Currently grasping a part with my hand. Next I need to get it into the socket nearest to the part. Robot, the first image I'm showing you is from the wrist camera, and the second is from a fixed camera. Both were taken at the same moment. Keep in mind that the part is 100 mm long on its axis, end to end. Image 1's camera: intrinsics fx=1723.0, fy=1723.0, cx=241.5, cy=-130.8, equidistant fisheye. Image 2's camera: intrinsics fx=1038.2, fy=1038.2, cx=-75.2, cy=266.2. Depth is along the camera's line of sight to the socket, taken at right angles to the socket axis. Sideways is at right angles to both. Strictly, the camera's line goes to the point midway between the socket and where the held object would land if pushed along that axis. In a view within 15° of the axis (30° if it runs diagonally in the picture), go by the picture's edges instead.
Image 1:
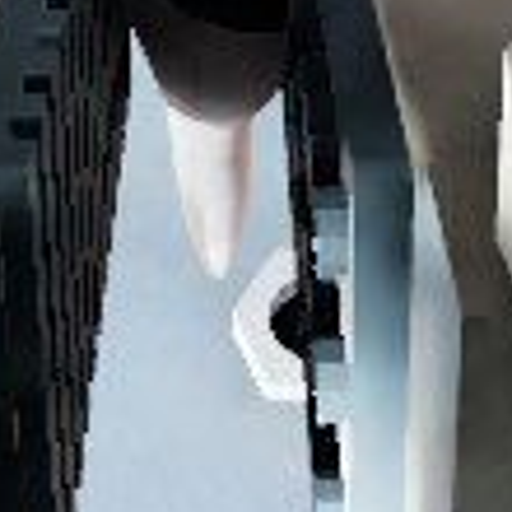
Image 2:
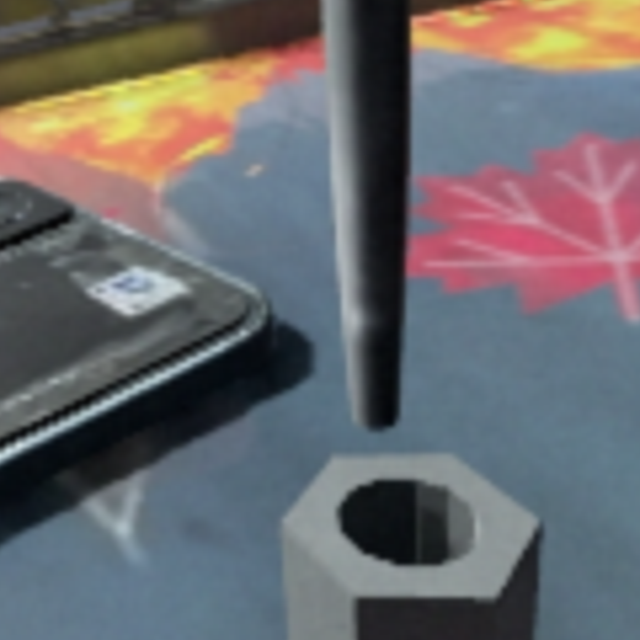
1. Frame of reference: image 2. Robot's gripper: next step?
Move the part 2.1 mm right and 11.5 mm closer to the camera. Then slide it straight in.

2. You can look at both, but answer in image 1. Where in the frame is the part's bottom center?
x=219, y=261

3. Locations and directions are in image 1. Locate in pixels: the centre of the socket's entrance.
x=312, y=317

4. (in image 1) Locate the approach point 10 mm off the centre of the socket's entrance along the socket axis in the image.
x=315, y=304

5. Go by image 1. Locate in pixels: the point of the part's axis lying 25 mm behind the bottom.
x=216, y=219

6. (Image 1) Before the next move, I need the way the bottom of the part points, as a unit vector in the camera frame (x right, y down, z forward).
[0.00, 0.37, 0.93]

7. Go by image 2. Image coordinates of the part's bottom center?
x=374, y=416

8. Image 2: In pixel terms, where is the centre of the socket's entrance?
x=406, y=520

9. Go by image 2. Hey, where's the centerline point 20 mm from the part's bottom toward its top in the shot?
x=370, y=192

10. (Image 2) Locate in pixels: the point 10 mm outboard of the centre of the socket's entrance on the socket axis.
x=406, y=405

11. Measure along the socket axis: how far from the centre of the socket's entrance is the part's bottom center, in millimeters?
0.5 mm

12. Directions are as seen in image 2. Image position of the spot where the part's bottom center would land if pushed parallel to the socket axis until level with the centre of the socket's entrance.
x=374, y=421

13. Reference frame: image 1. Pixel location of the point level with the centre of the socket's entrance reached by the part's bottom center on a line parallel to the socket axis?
x=219, y=261
